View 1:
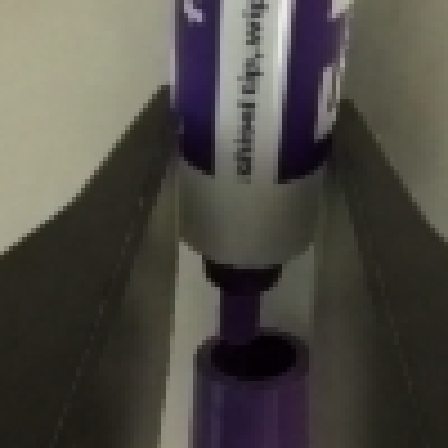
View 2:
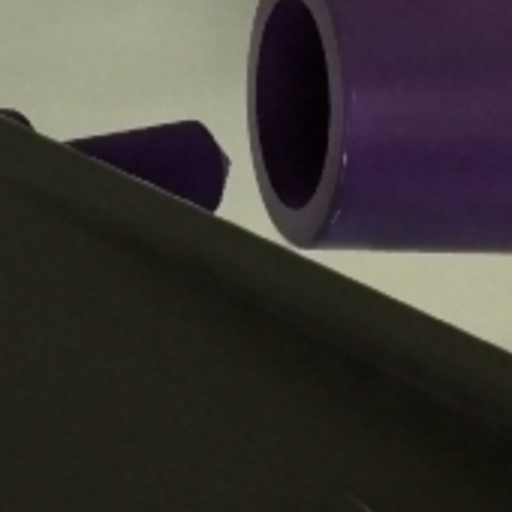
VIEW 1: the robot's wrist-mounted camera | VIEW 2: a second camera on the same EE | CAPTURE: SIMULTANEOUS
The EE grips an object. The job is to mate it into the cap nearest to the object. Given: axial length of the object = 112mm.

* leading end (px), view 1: (237, 341)
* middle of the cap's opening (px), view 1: (253, 355)
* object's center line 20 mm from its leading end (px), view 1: (246, 214)
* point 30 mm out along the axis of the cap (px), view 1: (254, 130)
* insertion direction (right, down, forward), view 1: [-0.01, 0.87, 0.50]
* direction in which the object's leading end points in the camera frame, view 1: [-0.07, 0.72, 0.69]
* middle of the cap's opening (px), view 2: (291, 102)
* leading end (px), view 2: (231, 161)
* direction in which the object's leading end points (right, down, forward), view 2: [0.84, -0.14, 0.52]
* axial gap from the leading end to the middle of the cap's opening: 3.4 mm
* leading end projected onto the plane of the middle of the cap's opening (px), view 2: (293, 159)
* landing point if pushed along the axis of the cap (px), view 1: (237, 364)
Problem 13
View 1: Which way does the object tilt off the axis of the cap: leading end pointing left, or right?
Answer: left
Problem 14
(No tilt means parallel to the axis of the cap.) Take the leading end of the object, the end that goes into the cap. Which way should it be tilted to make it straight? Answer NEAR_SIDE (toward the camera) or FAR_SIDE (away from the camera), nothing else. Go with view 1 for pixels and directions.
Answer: NEAR_SIDE
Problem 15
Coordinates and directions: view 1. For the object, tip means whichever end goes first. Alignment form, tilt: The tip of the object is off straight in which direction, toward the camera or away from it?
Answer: The tip is off straight by 14° away from the camera.
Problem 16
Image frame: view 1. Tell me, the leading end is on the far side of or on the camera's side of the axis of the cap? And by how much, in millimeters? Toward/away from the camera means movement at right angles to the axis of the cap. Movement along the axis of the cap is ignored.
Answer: 2.1 mm to the camera's side
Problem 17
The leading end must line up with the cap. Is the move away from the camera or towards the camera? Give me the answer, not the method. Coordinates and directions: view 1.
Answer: away
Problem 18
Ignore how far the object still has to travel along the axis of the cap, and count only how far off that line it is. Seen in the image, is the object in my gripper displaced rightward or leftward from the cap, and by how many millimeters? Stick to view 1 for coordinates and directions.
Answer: Leftward, 2.1 mm
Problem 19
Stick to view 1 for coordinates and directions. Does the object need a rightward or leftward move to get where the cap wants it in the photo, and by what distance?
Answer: Rightward, 2.1 mm
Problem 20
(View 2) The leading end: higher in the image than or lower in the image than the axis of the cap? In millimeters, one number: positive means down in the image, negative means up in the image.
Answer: 3.0
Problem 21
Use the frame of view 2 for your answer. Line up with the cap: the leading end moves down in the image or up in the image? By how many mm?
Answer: 3.0 mm up
